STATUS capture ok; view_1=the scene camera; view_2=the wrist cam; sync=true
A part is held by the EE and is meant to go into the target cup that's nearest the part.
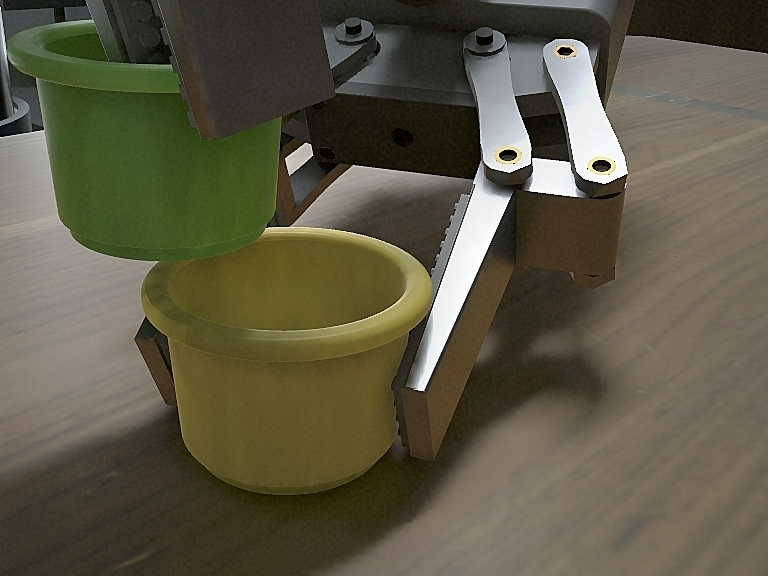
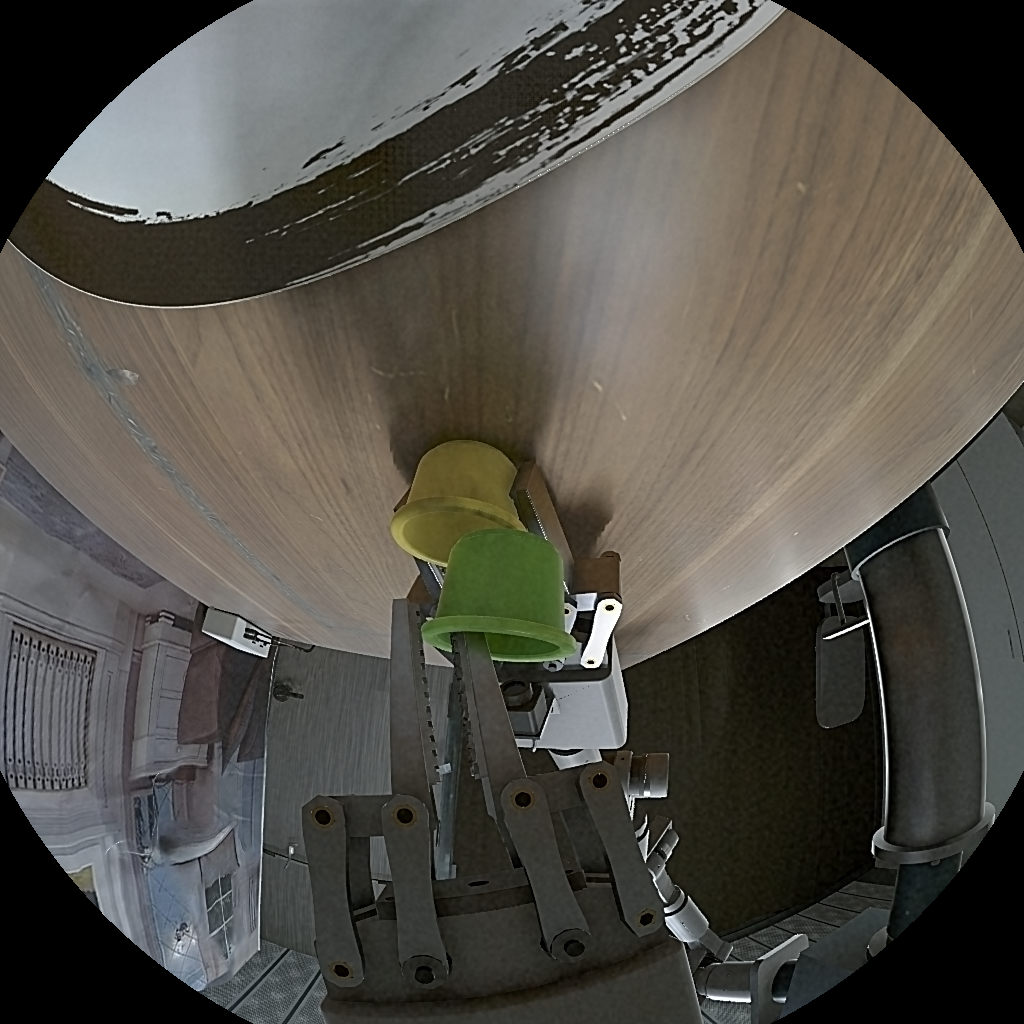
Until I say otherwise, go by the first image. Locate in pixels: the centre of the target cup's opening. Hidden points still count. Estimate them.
x=288, y=276
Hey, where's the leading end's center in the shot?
x=170, y=224
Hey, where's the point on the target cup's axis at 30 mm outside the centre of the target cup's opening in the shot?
x=287, y=120
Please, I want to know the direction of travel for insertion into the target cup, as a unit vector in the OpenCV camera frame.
[-0.03, 0.91, 0.40]
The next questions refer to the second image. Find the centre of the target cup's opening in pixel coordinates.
x=458, y=542
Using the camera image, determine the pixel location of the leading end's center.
x=507, y=552
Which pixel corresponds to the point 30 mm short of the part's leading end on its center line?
x=499, y=635
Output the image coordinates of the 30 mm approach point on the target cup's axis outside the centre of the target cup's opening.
x=448, y=616
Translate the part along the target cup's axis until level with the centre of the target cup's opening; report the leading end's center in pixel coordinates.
x=508, y=531
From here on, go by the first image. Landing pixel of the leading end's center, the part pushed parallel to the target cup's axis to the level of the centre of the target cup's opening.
x=173, y=265
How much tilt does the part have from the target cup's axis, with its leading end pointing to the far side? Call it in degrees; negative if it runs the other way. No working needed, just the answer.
1
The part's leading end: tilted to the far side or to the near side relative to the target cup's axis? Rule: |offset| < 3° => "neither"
neither
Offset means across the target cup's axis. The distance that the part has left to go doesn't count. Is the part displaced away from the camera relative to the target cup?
Yes
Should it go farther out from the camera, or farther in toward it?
Farther in toward the camera, 7.0 mm.
